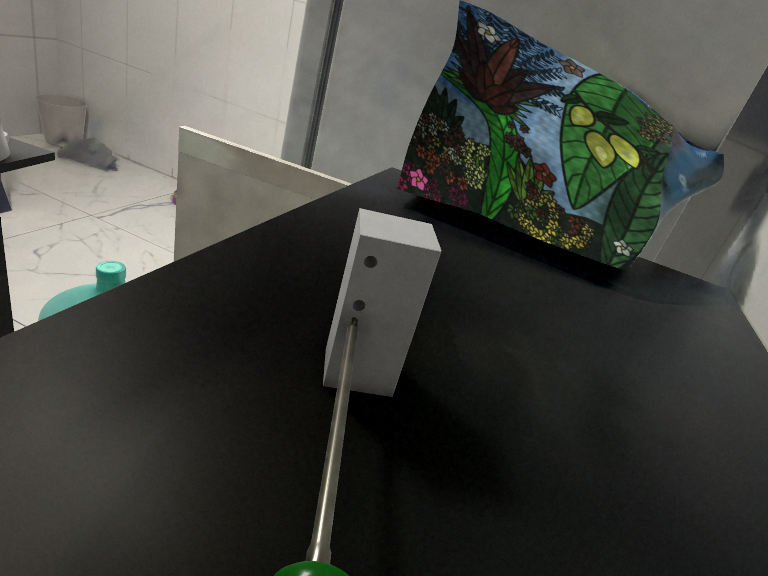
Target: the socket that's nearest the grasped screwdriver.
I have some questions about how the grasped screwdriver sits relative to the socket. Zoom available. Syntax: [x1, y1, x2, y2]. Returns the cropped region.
[310, 270, 410, 370]
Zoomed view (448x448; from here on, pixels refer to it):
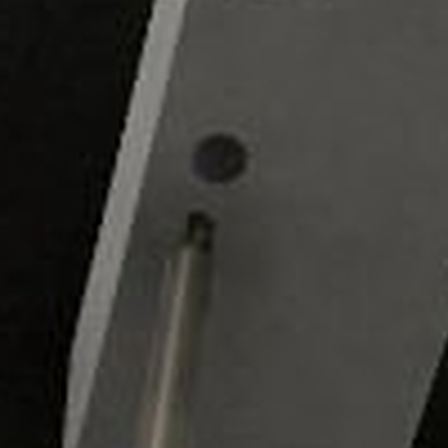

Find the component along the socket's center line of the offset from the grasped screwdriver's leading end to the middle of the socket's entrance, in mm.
2

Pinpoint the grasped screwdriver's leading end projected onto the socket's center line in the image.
(219, 168)

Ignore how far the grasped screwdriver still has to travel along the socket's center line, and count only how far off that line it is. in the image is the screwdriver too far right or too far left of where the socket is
too far left

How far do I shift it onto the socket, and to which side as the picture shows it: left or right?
3 mm to the right

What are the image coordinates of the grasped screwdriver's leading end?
(198, 214)

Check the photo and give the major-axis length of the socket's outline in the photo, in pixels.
58

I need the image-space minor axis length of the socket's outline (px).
49

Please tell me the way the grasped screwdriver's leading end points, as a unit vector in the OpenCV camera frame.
[0.02, -0.41, 0.91]

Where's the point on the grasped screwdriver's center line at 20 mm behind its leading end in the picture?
(185, 297)

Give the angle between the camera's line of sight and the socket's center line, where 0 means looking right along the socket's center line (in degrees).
31

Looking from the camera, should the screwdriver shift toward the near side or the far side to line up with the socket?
Near side

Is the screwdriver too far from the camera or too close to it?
Too far from the camera, by 6 mm.

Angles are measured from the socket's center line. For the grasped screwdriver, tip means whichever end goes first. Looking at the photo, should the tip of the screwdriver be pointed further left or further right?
It should be pointed further left.

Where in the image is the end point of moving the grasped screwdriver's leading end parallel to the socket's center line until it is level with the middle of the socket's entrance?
(198, 204)

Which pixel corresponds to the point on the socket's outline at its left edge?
(190, 159)

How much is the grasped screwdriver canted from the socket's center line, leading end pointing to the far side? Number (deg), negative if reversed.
5

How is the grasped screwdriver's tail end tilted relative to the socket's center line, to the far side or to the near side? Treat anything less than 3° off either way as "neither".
Near side

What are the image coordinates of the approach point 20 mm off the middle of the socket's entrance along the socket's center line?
(221, 252)

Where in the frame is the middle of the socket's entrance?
(219, 159)
